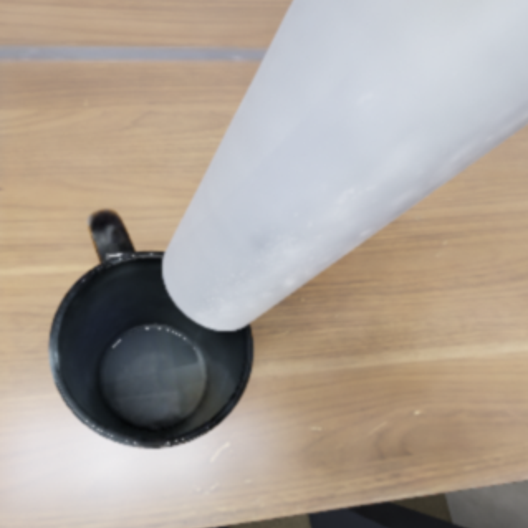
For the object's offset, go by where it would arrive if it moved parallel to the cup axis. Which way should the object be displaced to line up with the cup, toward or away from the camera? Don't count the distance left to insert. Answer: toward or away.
toward
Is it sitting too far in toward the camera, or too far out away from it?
Too far out away from it
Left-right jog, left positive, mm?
17.8 mm
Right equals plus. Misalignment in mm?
17.8 mm
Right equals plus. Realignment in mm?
-17.8 mm
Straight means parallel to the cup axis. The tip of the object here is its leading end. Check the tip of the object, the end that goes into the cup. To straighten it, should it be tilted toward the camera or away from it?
Away from it
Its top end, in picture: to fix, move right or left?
left
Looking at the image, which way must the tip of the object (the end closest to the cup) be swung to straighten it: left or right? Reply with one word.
right
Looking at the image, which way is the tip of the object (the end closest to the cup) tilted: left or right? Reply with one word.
left
